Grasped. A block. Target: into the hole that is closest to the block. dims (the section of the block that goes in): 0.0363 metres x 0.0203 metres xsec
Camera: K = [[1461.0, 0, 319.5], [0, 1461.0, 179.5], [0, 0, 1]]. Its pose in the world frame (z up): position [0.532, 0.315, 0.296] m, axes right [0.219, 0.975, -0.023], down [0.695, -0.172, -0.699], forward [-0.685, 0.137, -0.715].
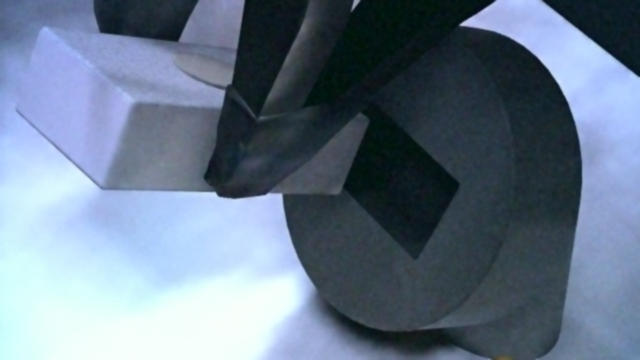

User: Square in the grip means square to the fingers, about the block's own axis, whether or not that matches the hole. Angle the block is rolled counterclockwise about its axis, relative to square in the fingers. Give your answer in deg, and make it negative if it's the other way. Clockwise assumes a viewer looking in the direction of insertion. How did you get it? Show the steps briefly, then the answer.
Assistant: Across its leading end, its midline runs from (293, 160) to (323, 84)
Square in the fingers, that would run from (290, 157) to (326, 87)
So it's rolled about 7° counterclockwise
So: +7
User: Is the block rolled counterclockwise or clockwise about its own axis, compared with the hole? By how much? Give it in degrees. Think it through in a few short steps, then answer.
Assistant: Across its leading end, its midline runs from (293, 160) to (323, 84)
Matched to the hole, that would run from (290, 157) to (326, 87)
So it's rolled about 7° counterclockwise
So: Counterclockwise, 7°
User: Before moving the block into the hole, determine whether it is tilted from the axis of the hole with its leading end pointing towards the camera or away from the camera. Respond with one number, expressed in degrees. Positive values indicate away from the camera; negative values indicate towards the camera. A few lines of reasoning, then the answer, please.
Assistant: If it were straight, the block would be seen about 45° from end-on
It's seen about 45° from end-on
Its back end leans 45 - 45 = 0°
So: 0
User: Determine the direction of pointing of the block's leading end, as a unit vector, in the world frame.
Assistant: [-0.32, 0.78, -0.54]
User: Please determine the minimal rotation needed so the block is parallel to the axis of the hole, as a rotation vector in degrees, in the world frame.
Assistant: [0, 0, 0]
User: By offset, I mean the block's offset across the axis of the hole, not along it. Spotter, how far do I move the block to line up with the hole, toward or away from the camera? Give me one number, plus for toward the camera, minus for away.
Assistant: +19.9 mm
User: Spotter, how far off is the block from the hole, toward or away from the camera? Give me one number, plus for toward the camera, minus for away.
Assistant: -19.9 mm
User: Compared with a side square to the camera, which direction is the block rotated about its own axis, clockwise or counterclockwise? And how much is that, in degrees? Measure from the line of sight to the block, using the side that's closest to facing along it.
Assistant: Clockwise, 24°
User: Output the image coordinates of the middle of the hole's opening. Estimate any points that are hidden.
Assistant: (388, 174)
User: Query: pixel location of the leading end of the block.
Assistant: (308, 122)
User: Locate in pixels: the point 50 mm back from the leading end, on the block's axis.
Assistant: (144, 111)
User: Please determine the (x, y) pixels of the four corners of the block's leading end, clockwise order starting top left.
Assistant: (277, 52), (372, 119), (341, 196), (249, 125)
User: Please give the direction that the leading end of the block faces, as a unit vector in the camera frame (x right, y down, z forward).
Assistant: [0.70, 0.02, 0.71]
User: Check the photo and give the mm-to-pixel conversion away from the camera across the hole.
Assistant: 3.2
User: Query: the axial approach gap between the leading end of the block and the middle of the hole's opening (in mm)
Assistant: 7.1 mm
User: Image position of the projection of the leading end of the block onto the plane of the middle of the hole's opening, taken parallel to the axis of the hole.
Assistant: (329, 124)
